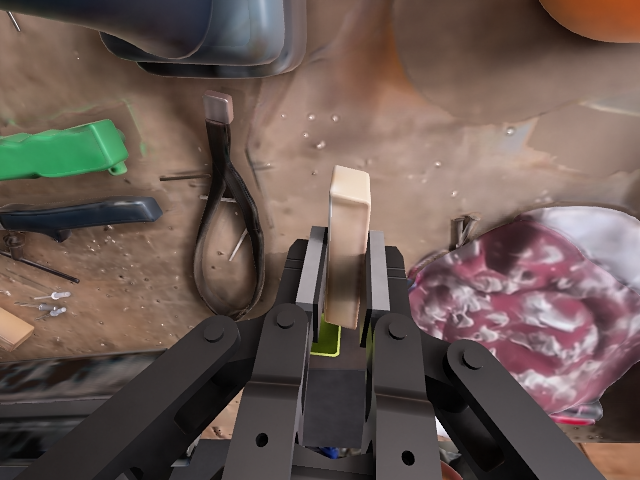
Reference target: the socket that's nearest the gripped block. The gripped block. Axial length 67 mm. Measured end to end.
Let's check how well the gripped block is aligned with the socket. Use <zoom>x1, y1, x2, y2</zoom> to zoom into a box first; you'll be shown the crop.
<zoom>210, 120, 500, 410</zoom>
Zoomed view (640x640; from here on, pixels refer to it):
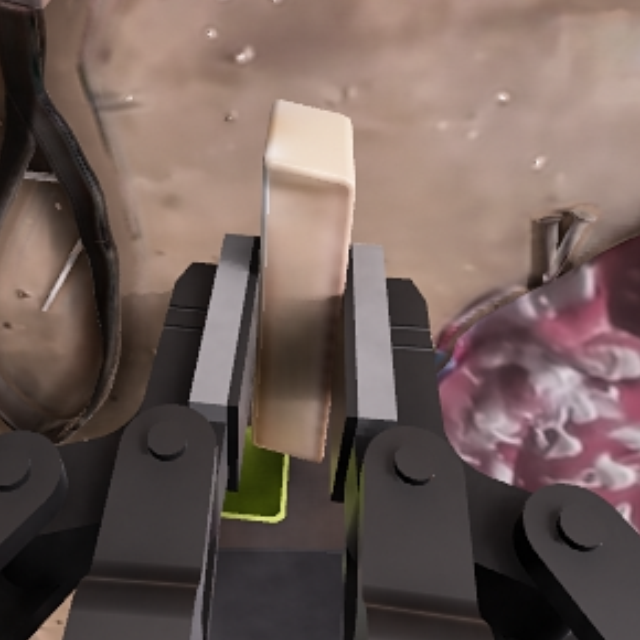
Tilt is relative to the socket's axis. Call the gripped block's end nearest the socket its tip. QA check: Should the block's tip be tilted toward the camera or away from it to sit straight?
The tip should be tilted 11° toward the camera.
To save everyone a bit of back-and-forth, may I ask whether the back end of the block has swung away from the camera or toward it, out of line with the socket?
Toward
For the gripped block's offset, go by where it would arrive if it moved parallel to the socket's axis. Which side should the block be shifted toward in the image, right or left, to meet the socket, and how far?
Left, 12 mm
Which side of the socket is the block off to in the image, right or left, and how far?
Right, 12 mm
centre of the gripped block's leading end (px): (289, 421)
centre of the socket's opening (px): (238, 467)
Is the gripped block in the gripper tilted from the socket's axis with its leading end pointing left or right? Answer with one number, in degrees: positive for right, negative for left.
-7
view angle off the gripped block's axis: 38°
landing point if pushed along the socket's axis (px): (294, 461)
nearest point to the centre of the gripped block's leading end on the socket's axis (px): (231, 427)
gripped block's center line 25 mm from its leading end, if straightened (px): (278, 321)
